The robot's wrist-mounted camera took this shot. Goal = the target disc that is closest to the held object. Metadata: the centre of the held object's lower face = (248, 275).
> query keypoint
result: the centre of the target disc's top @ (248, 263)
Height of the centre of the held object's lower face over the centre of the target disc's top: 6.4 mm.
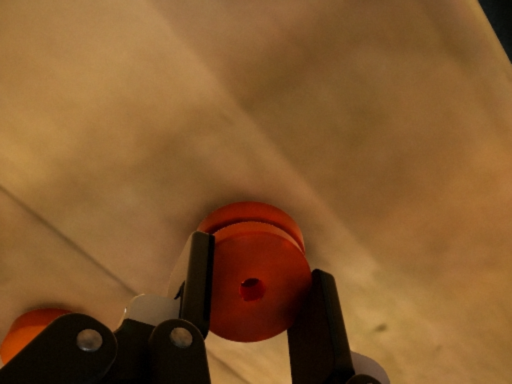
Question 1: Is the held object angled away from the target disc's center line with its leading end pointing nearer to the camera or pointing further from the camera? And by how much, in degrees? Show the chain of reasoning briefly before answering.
Leading end at (248, 275)
10 mm back along its center line: (252, 291)
If it were straight, that would be at (248, 298)
The difference has a component of 6.4 px nearer to the camera
At about 2.47 px/mm, that's 6.4 / 2.47 = 2.6 mm
Its back end leans asin(2.6 / 10) = 15° that way, so its leading end points further from the camera
=> 15 degrees further

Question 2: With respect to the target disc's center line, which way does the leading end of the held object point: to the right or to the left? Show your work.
Leading end at (248, 275)
10 mm back along its center line: (252, 291)
If it were straight, that would be at (248, 298)
The difference has a component of 4.5 px to the right
At about 3.37 px/mm, that's 4.5 / 3.37 = 1.3 mm
Its back end leans asin(1.3 / 10) = 7° that way, so its leading end points to the left
=> left

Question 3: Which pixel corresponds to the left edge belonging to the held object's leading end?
(188, 280)

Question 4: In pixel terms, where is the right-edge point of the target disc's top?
(306, 262)

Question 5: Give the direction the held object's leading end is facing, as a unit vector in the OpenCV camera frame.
[-0.15, -0.30, 0.94]

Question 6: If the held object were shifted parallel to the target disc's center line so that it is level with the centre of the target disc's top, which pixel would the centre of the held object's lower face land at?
(248, 262)
